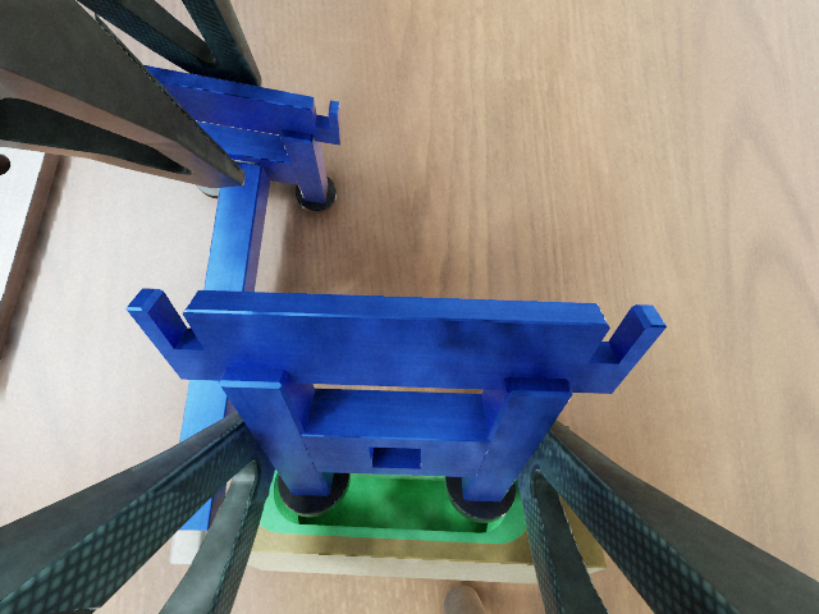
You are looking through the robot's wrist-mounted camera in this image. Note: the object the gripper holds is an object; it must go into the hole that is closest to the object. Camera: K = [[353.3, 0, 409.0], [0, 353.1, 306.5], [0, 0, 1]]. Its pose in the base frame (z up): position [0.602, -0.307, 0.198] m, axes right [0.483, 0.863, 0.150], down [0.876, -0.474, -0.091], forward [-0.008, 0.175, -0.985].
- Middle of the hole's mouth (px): [391, 484]
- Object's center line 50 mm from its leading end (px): [397, 402]
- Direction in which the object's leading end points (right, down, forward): [-0.02, 0.70, 0.71]
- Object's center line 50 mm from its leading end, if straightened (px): [397, 411]
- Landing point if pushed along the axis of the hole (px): [397, 485]
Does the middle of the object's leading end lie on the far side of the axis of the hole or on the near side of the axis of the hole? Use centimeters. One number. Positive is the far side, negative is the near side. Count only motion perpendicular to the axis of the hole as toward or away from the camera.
-0.03
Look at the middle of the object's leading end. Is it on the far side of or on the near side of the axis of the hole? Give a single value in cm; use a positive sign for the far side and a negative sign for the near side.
-0.03
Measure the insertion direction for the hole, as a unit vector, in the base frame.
[0.57, -0.21, -0.80]
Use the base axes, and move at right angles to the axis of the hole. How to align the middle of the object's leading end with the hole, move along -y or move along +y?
-y
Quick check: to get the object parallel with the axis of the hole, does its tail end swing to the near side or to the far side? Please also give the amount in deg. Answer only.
Near side, 3°
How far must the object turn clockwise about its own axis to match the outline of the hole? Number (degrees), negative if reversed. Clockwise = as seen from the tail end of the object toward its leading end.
+1
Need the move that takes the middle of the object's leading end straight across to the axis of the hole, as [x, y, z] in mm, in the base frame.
[-1.0, -1.5, -0.4]
